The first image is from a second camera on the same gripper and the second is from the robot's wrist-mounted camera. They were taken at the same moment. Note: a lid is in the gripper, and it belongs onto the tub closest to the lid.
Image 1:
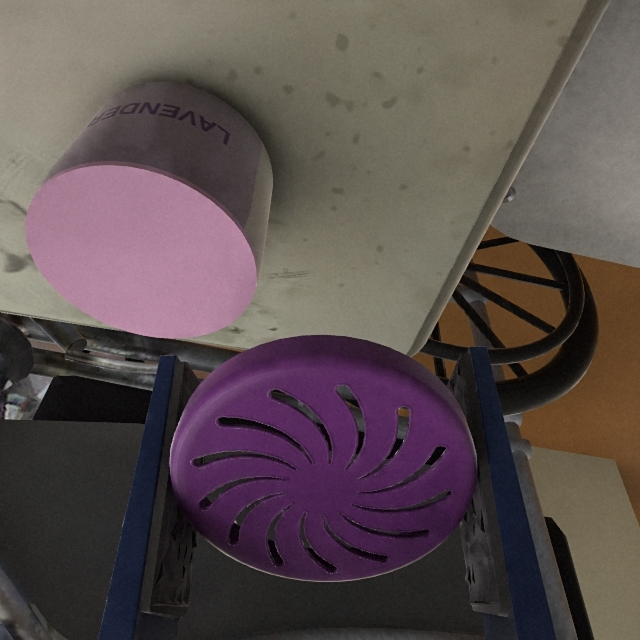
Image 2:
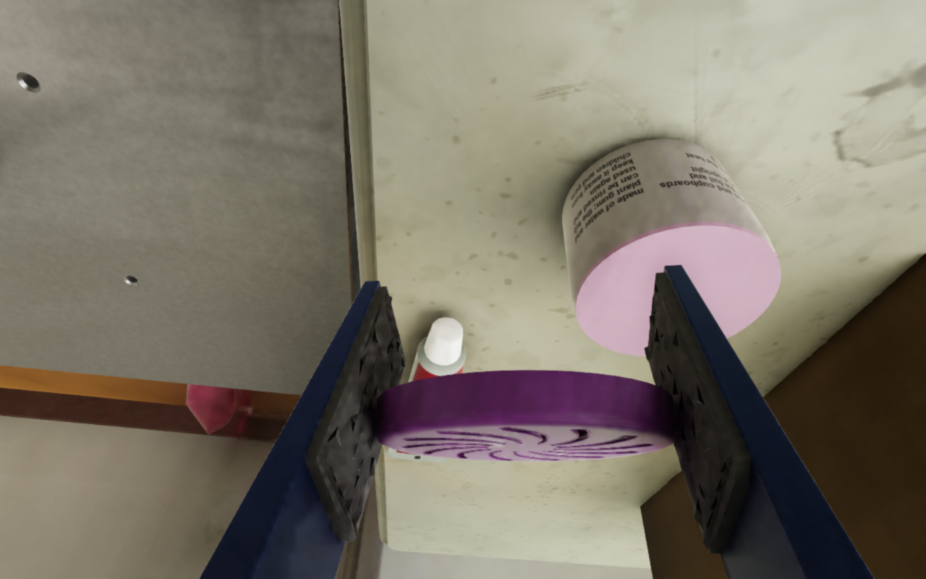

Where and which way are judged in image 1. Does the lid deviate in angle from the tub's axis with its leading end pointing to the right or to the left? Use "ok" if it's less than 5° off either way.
ok
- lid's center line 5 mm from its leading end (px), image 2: (521, 431)
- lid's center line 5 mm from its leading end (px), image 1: (322, 477)
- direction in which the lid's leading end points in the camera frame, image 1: [0.03, -0.49, 0.87]
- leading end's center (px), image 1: (322, 459)

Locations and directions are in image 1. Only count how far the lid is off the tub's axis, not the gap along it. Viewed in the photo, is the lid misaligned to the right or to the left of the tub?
Right

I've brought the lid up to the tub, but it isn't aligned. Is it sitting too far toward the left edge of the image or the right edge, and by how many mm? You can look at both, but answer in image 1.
The right edge, 49.1 mm
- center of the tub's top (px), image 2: (673, 300)
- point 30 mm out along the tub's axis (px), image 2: (704, 388)
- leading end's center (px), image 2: (520, 408)
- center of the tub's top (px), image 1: (144, 265)

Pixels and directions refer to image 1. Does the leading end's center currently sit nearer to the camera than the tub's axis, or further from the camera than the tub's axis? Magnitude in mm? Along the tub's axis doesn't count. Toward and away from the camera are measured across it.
2.7 mm further

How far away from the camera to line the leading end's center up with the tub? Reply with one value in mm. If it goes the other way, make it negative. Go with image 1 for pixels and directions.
-2.7
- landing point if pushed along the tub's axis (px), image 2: (513, 269)
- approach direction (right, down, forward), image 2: [0.03, -0.73, 0.68]
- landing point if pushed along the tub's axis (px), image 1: (329, 312)
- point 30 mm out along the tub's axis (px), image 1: (106, 359)

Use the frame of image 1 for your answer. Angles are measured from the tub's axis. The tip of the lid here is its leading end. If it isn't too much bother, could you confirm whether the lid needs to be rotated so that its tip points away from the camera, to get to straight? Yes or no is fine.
No

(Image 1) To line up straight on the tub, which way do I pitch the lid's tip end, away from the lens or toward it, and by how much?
Toward the lens, 18°

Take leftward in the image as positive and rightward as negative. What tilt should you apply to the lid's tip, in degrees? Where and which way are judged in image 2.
5°

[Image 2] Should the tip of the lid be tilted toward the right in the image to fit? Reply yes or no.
no

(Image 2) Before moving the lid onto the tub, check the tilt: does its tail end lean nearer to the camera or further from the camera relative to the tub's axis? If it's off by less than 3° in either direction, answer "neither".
further
